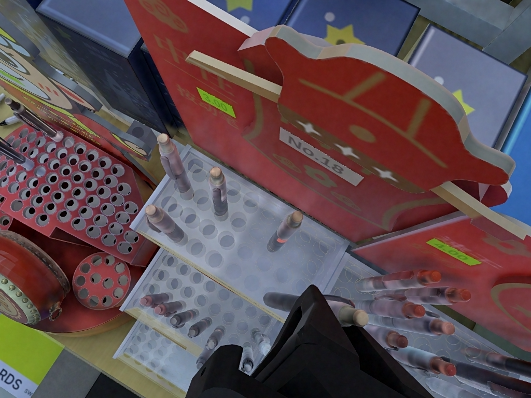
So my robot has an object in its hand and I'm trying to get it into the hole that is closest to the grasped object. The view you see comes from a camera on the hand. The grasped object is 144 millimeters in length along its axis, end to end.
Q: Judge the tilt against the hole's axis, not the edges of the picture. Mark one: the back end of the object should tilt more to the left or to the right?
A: left

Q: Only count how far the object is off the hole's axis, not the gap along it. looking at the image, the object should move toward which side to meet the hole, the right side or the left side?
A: the right side

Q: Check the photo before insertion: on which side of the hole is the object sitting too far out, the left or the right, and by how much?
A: The left, 5.4 mm

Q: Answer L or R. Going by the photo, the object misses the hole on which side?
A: L

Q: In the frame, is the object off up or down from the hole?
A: down

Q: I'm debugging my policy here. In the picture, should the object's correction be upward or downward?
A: Upward
